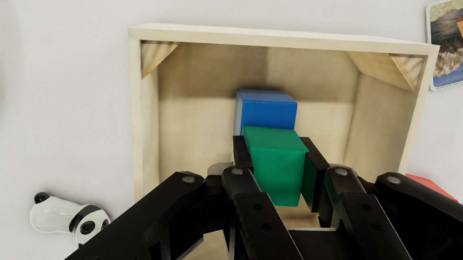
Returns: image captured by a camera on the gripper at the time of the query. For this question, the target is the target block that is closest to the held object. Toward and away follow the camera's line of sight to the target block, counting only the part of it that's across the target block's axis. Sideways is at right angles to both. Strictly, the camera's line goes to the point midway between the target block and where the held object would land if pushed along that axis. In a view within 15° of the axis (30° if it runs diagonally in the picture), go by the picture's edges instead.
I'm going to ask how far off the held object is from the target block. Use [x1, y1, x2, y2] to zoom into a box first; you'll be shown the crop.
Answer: [160, 60, 340, 240]
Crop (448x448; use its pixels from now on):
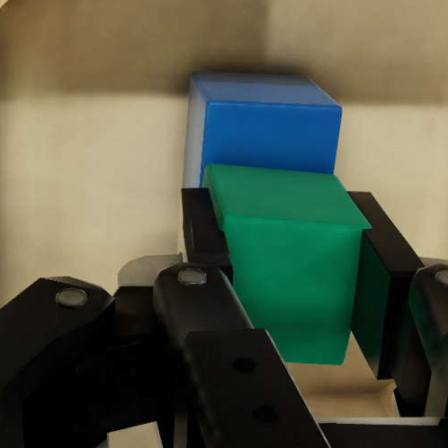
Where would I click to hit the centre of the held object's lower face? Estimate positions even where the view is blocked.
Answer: [261, 232]
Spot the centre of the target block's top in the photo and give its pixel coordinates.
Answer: [261, 235]
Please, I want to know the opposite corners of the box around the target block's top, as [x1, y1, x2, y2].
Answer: [185, 100, 345, 353]
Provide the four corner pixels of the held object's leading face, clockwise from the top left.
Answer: [205, 162], [338, 174], [312, 297], [187, 287]
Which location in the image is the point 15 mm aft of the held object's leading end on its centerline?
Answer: [273, 263]
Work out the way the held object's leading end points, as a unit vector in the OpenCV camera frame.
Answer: [-0.08, -0.35, 0.93]
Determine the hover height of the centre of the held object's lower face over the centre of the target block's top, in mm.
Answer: 1
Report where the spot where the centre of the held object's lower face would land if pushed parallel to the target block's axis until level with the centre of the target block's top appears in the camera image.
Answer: [260, 230]
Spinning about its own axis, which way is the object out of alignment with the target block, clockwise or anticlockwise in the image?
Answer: It's out clockwise.
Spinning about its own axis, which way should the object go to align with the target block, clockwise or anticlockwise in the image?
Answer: It should go anticlockwise.
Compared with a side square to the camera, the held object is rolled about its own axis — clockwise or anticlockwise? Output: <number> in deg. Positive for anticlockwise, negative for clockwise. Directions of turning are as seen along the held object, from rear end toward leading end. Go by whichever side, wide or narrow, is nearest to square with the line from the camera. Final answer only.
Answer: -29
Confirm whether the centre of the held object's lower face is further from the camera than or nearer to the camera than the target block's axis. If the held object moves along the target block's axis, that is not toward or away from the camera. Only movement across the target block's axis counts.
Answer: Nearer
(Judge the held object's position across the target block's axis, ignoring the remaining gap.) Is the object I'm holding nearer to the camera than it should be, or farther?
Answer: It's nearer than it should be.
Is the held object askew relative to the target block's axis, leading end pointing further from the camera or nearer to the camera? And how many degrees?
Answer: 1° nearer
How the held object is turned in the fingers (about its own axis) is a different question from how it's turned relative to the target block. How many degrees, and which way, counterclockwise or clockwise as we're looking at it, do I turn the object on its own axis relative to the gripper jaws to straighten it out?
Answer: 5 degrees counterclockwise
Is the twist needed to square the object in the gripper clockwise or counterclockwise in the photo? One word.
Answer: counterclockwise
